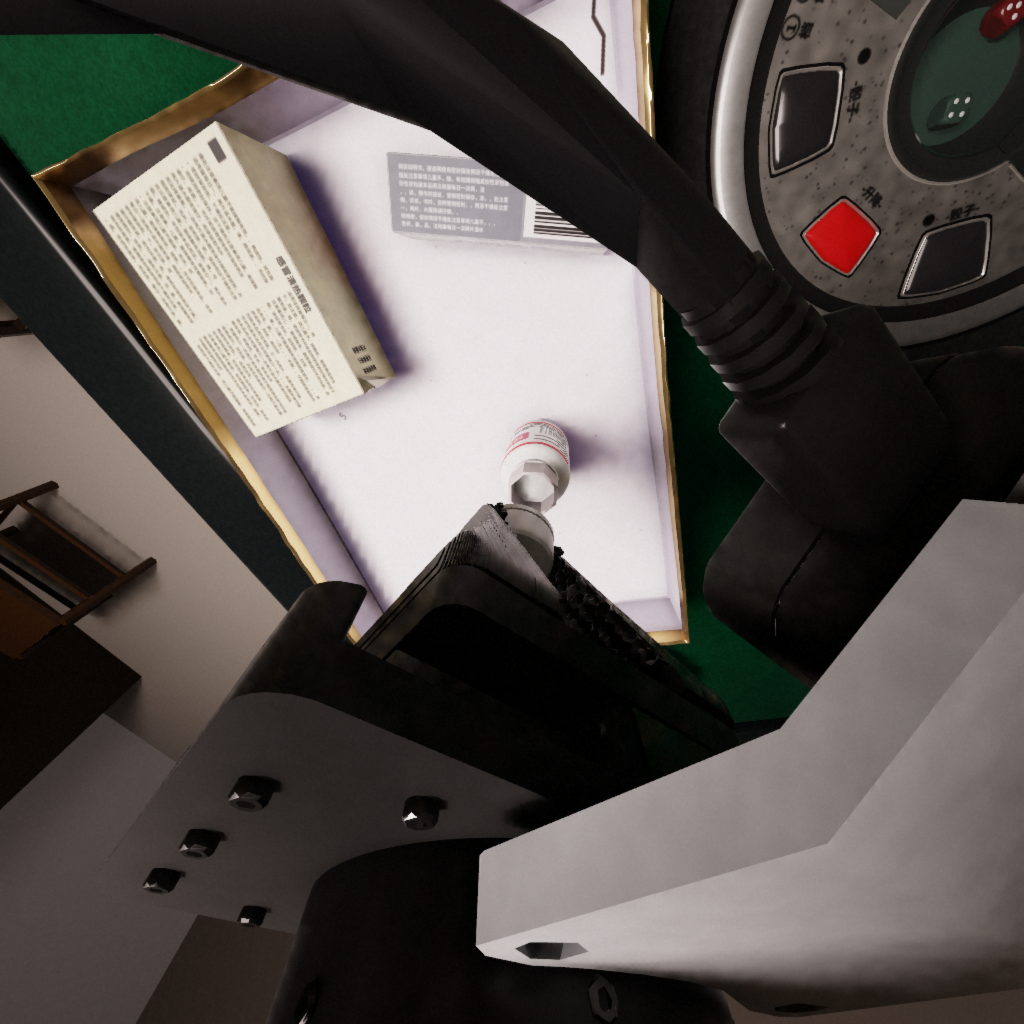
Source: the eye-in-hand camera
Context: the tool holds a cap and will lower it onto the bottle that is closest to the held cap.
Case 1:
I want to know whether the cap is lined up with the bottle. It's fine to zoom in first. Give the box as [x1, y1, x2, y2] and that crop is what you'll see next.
[430, 430, 610, 610]
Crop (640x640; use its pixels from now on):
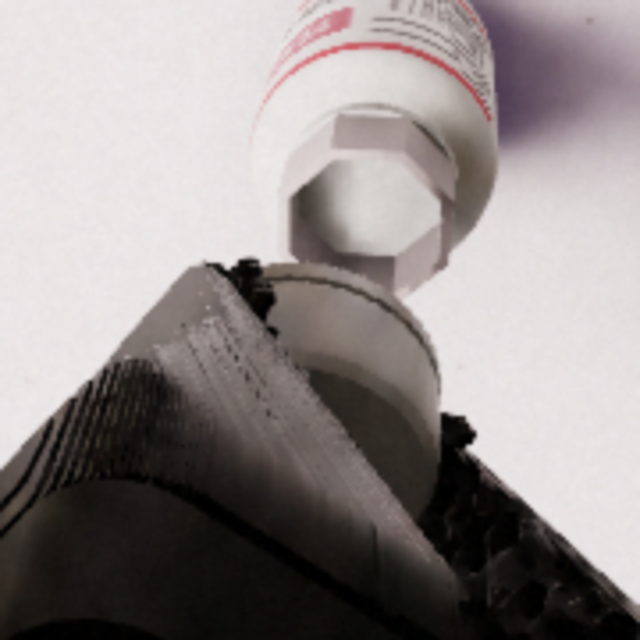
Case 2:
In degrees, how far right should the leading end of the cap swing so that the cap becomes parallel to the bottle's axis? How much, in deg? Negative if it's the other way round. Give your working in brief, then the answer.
Leading end at (300, 374)
10 mm back along its center line: (292, 437)
If it were straight, that would be at (290, 430)
The difference has a component of 3.1 px right
At about 9.96 px/mm, that's 3.1 / 9.96 = 0.3 mm
Its tail end leans asin(0.3 / 10) = 2° that way, so its leading end points left
So: 2
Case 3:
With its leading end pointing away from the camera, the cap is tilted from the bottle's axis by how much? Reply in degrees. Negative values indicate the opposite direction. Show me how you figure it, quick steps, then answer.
If it were straight, the cap would be seen about 35° from end-on
It's seen about 40° from end-on
Its tail end leans 40 - 35 = 5° farther from the camera, so its leading end points closer to the camera
So: -5
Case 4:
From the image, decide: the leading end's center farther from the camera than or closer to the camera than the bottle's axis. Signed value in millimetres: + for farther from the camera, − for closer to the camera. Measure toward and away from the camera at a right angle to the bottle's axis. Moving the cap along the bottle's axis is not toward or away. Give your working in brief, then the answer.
Leading end at (300, 374), bottle at (364, 229)
Gap along the axis ≈ 38.0 mm
Pushed straight on, it lands at (328, 211)
Its miss has a component of 12.7 px closer to the camera
Scale that way ≈ 6.74 px/mm
Offset = 12.7 / 6.74 = 1.9 mm
So: -1.9
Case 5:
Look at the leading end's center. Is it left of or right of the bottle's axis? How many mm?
Left, 5.0 mm
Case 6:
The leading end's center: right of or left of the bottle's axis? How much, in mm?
Left, 5.0 mm
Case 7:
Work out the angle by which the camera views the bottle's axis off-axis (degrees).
28 degrees
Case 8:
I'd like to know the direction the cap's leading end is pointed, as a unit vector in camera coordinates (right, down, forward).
[0.08, -0.58, 0.81]
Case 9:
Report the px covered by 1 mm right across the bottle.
7.6
